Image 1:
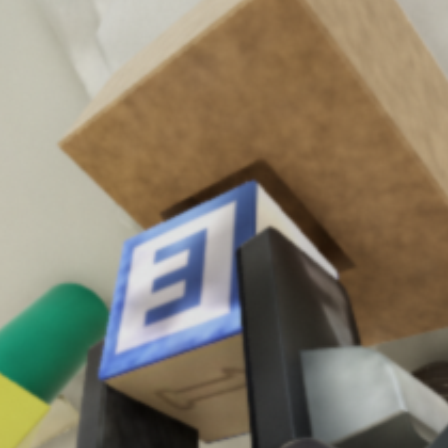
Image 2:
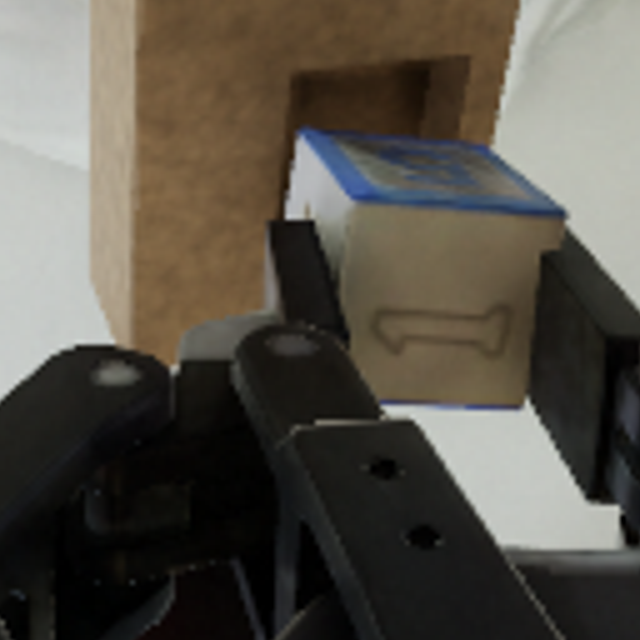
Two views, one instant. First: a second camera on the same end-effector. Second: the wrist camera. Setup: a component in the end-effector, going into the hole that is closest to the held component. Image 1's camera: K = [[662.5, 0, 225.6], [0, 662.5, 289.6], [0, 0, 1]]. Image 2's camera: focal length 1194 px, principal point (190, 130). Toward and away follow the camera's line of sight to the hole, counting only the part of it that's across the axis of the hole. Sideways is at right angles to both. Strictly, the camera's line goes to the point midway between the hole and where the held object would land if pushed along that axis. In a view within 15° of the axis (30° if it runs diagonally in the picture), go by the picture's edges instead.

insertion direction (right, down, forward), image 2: [-0.30, -0.49, 0.82]
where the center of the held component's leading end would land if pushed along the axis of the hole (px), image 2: (343, 183)
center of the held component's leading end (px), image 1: (232, 256)
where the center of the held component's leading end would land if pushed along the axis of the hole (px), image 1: (251, 213)
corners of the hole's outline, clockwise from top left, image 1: (157, 213), (262, 157), (357, 266), (248, 304)
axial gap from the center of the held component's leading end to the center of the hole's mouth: 12.6 mm
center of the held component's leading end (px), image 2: (376, 225)

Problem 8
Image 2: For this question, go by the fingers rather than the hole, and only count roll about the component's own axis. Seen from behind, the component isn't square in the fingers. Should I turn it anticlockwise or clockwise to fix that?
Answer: anticlockwise

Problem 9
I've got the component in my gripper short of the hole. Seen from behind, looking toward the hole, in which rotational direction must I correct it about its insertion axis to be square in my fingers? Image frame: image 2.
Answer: Counter-clockwise
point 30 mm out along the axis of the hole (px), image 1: (207, 349)
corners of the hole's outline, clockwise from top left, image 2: (291, 72), (473, 53), (443, 216), (274, 241)
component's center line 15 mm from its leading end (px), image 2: (406, 263)
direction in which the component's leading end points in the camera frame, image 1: [0.05, -0.80, 0.60]

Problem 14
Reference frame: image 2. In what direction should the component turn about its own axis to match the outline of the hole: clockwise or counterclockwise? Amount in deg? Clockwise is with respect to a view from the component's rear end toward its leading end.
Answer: 8° counterclockwise

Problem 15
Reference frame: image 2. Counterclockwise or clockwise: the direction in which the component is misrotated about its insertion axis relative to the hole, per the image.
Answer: clockwise

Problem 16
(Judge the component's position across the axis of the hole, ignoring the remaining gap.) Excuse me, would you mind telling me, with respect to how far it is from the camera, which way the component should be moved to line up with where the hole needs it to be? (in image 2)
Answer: Nearer the camera

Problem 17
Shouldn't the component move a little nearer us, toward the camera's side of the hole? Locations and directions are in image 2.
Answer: Yes
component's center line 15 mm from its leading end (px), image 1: (228, 320)
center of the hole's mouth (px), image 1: (254, 239)
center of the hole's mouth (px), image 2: (372, 149)

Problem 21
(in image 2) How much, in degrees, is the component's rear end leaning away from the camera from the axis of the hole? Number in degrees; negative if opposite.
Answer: -16

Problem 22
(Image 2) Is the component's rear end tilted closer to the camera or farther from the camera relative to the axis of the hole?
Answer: closer
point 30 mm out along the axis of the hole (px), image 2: (461, 254)
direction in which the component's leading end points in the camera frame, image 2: [-0.14, -0.29, 0.95]

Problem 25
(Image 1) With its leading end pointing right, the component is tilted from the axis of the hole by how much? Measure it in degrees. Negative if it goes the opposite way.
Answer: -16
